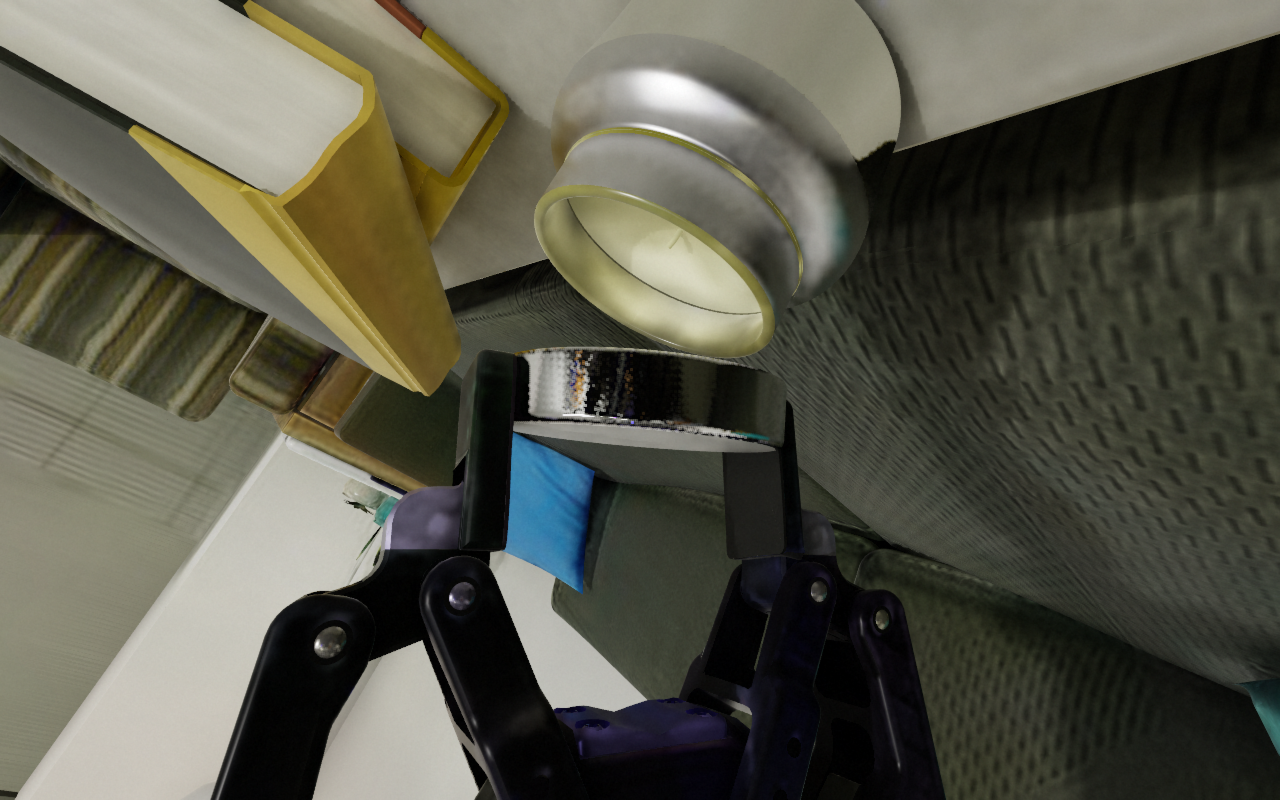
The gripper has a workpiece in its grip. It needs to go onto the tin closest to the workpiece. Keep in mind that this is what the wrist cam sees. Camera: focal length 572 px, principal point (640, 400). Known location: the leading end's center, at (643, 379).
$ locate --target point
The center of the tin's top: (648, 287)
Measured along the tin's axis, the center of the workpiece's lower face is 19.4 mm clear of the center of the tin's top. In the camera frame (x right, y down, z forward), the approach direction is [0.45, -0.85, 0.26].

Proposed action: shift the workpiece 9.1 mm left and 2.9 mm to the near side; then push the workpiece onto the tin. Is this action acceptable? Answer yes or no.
No. Tilt the workpiece's rear end 23° left and 5° to the near side, pivoting on its leading end. Then make that move, and slide it straight on.

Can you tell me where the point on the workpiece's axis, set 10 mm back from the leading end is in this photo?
(639, 423)

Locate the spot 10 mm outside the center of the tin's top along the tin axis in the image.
(628, 322)

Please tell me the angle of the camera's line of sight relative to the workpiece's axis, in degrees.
80°

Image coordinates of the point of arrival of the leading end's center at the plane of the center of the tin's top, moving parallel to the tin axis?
(680, 310)
